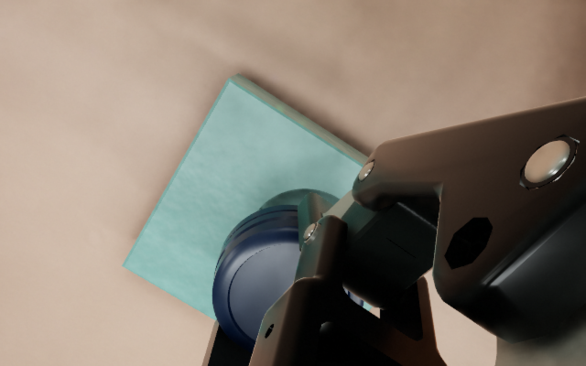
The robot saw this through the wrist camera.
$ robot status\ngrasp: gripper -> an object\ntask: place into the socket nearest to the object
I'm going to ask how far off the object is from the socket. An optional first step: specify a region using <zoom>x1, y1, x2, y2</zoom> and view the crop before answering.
<zoom>190, 100, 450, 360</zoom>
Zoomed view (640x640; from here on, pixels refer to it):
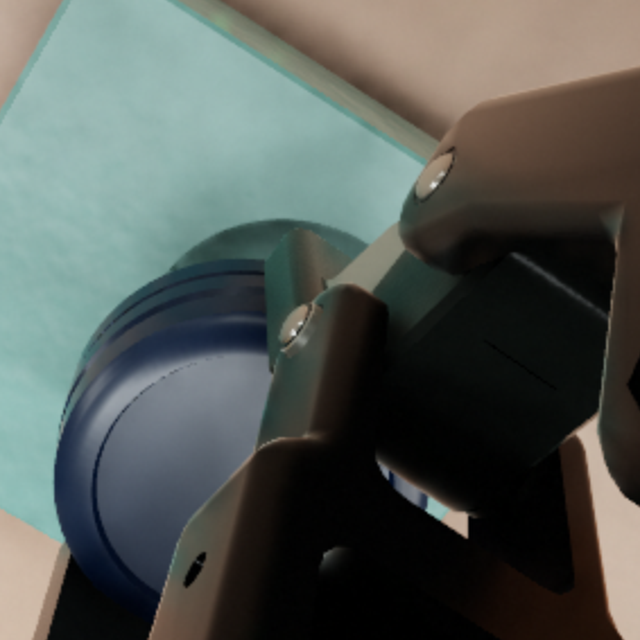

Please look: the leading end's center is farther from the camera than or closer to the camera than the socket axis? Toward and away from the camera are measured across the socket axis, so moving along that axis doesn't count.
Closer

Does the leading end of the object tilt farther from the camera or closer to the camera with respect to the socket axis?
Farther

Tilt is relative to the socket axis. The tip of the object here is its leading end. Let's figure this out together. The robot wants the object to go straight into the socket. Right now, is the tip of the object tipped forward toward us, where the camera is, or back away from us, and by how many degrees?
Back away from us, 3 degrees.

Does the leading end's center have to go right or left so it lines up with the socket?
Right

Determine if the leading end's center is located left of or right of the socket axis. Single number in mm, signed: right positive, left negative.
-5.3

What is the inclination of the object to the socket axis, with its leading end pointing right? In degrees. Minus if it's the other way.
-7

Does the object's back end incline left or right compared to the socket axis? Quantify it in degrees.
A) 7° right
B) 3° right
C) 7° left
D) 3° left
A

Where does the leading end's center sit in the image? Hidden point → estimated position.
(238, 415)

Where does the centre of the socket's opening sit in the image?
(285, 355)

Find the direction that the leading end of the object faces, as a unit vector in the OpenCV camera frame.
[-0.05, -0.29, 0.96]

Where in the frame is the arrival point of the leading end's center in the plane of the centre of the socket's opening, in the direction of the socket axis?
(257, 321)
